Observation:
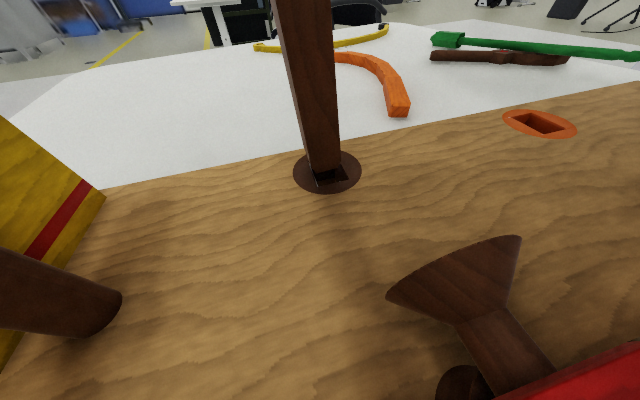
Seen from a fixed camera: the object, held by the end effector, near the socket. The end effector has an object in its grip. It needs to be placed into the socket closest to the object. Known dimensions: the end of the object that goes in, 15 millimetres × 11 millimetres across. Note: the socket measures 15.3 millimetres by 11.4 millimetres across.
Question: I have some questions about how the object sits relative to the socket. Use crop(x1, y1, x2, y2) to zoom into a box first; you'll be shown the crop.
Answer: crop(240, 0, 480, 240)
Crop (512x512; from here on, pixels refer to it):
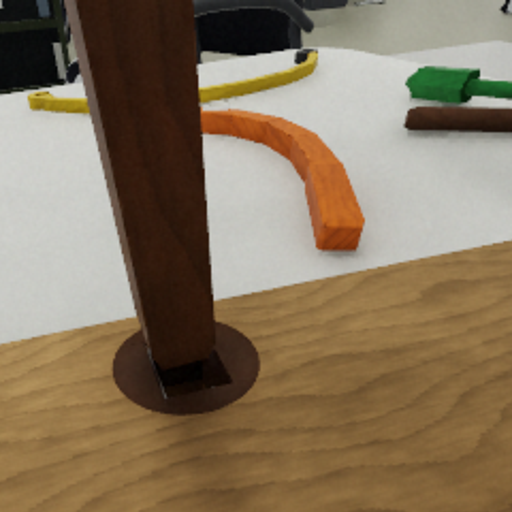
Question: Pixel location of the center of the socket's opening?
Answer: (185, 361)
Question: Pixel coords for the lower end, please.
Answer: (176, 344)
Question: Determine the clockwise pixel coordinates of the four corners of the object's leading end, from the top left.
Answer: (143, 330), (190, 317), (212, 359), (159, 373)
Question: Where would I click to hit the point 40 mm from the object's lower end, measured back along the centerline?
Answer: (132, 63)
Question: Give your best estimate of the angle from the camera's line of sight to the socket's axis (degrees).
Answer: 50°
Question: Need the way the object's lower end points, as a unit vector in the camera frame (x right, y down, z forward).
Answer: [0.13, 0.65, 0.75]
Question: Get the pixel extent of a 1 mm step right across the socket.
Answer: 5.3
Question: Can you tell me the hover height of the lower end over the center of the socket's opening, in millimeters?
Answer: 4.0 mm
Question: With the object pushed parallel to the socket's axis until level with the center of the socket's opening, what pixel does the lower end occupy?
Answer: (177, 360)
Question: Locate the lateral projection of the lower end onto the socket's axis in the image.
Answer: (184, 344)
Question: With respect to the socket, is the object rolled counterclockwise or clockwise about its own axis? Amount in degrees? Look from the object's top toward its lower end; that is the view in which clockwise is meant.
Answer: 0°
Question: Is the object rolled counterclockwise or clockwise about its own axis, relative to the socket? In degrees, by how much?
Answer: 0°
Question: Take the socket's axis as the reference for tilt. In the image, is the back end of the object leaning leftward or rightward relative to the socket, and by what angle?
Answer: Leftward, 4°
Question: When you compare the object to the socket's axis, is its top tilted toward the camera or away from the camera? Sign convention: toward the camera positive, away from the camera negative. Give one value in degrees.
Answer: 0
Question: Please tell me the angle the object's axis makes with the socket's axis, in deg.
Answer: 4°
